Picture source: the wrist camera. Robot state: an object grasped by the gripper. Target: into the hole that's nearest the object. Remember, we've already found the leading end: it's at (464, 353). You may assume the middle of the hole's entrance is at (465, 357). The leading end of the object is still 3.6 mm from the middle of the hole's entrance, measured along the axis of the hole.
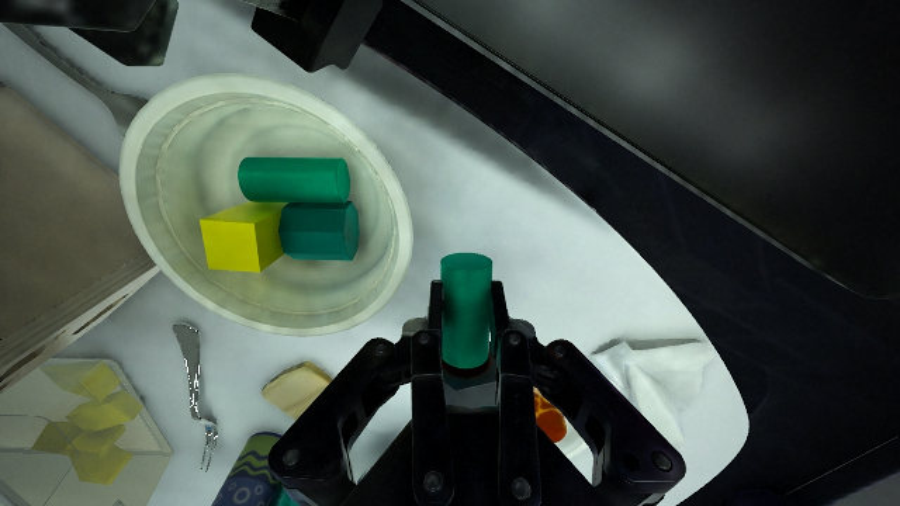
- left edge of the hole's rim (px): (440, 355)
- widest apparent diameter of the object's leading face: 47 px
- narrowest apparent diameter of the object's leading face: 29 px
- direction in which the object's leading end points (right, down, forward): [0.00, 0.94, 0.33]
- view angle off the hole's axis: 44°
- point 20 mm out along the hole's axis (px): (466, 332)
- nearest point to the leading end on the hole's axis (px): (465, 352)
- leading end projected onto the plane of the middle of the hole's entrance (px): (464, 358)
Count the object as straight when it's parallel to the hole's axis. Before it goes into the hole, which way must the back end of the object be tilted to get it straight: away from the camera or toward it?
The back end must be tilted 9° toward the camera.
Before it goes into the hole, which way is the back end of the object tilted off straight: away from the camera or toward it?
The back end is tilted 9° away from the camera.
